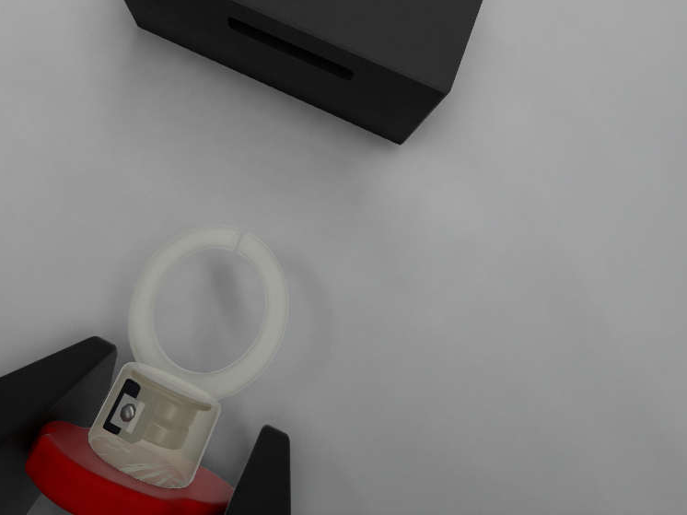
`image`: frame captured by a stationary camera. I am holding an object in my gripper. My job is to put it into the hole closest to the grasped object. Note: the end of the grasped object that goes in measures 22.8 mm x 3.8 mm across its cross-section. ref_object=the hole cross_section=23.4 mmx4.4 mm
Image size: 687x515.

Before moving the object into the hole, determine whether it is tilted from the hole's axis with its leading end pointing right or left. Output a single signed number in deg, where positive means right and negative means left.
-1
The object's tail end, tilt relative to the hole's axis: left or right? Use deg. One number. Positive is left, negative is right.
-1
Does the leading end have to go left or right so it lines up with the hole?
left
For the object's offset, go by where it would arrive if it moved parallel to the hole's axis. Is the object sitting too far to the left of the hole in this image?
No
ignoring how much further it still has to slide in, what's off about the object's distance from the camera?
it's too far
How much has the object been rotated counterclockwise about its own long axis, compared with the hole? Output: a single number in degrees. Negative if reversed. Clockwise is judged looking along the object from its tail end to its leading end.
8
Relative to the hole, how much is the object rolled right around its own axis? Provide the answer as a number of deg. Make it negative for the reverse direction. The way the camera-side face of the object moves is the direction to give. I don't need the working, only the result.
-8
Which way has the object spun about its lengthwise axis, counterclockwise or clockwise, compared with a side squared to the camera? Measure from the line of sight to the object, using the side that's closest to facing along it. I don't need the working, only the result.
counterclockwise
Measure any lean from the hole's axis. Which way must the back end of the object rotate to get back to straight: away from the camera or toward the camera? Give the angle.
Away from the camera, 5°
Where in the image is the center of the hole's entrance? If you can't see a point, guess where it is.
(289, 48)
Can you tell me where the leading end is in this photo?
(243, 231)
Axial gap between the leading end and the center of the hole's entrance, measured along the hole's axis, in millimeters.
29 mm
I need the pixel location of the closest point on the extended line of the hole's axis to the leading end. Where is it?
(203, 208)
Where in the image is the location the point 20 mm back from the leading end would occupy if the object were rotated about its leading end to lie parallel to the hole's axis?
(176, 367)
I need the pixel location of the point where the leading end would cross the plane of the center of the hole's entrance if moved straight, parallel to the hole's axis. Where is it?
(319, 77)
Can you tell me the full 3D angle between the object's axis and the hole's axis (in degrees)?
5
